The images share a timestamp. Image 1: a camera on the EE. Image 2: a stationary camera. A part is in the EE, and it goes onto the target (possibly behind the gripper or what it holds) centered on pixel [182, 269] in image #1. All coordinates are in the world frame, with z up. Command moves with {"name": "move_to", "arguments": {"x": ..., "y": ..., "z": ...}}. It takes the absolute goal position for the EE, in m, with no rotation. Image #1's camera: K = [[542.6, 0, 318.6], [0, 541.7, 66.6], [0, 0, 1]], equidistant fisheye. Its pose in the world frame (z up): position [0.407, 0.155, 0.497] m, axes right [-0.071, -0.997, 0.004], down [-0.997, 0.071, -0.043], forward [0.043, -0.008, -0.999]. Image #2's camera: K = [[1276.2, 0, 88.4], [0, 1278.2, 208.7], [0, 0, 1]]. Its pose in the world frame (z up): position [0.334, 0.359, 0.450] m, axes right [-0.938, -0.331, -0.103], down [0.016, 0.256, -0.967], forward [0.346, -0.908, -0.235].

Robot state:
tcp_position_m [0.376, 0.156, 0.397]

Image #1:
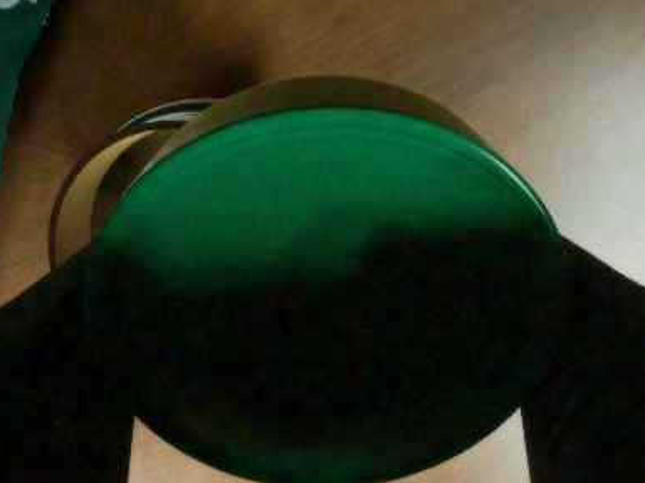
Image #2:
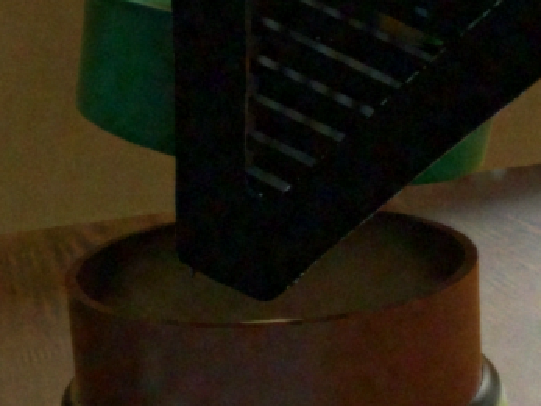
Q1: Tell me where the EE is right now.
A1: [0.376, 0.156, 0.397]
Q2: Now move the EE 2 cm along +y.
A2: {"name": "move_to", "arguments": {"x": 0.376, "y": 0.176, "z": 0.397}}
